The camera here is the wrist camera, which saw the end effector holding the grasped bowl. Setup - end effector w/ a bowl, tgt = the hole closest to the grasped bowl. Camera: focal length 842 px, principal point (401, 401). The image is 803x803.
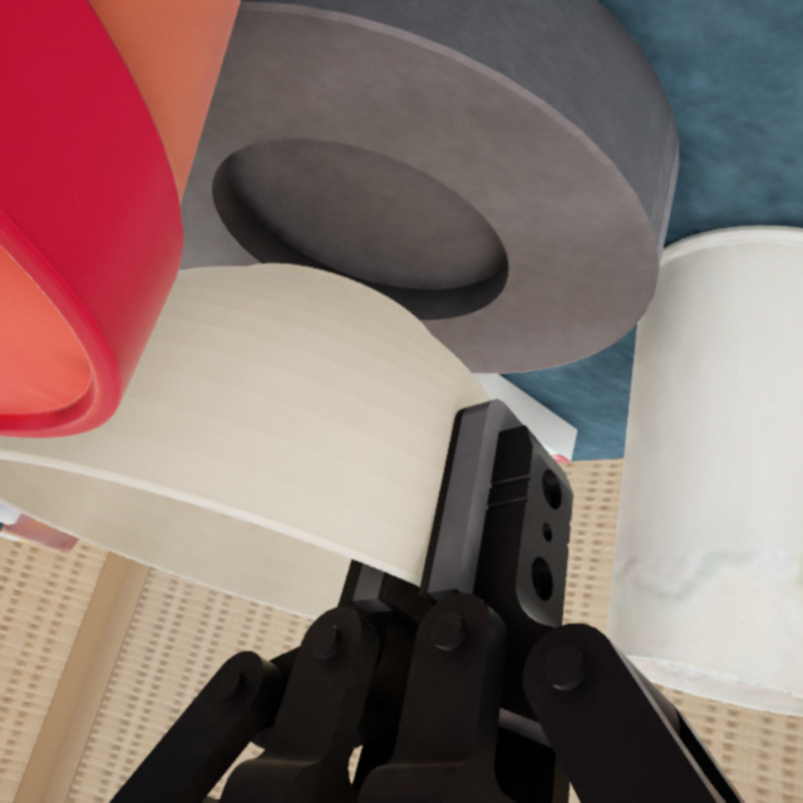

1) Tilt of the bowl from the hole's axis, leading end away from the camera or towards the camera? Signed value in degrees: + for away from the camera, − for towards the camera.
0
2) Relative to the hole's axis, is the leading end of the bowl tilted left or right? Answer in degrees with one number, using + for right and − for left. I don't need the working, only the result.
1
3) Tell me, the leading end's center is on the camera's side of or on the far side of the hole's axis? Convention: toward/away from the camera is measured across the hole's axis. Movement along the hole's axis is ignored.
Camera's side
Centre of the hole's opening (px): (359, 242)
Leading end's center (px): (331, 325)
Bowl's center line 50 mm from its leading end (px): (257, 530)
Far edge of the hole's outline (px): (338, 303)
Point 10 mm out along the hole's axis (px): (348, 274)
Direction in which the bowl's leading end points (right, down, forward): [0.28, -0.89, 0.35]
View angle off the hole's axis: 61°
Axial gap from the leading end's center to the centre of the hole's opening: 32.4 mm
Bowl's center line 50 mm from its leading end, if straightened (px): (260, 531)
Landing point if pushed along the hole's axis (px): (370, 210)
